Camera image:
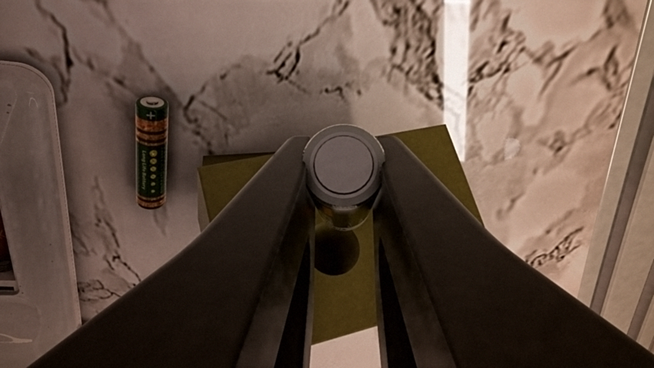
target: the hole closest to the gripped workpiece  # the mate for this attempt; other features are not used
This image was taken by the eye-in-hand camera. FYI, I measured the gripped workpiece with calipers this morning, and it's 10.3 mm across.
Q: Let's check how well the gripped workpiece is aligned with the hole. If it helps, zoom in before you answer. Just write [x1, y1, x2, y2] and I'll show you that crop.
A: [250, 50, 480, 280]
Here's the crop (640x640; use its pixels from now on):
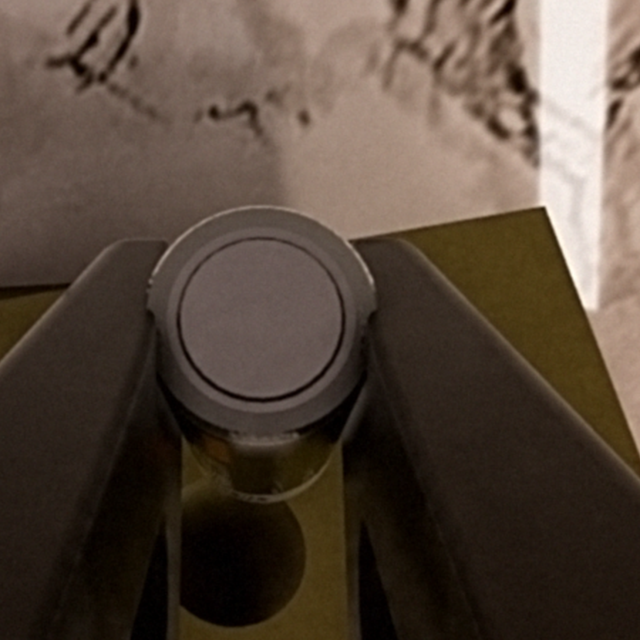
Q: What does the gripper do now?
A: Swing the gripped workpiece's back end 14.6° to the right and 11.8° toward the top of the picture, pivoting on its leading end. Move the gripped workpiece 0.31 cm to the right and 0.30 cm toward the bottom of the picture. Then slide it straight in.
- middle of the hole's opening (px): (231, 549)
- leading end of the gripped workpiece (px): (262, 432)
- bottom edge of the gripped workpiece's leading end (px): (263, 504)
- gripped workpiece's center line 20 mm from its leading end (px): (261, 392)
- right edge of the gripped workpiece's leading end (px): (334, 435)
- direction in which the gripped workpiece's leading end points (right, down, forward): [0.03, 0.16, 0.99]
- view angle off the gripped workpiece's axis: 6.6°
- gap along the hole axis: 2.26 cm
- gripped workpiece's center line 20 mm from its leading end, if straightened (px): (348, 327)
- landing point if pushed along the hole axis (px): (195, 513)
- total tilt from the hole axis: 18.9°
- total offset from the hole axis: 0.43 cm
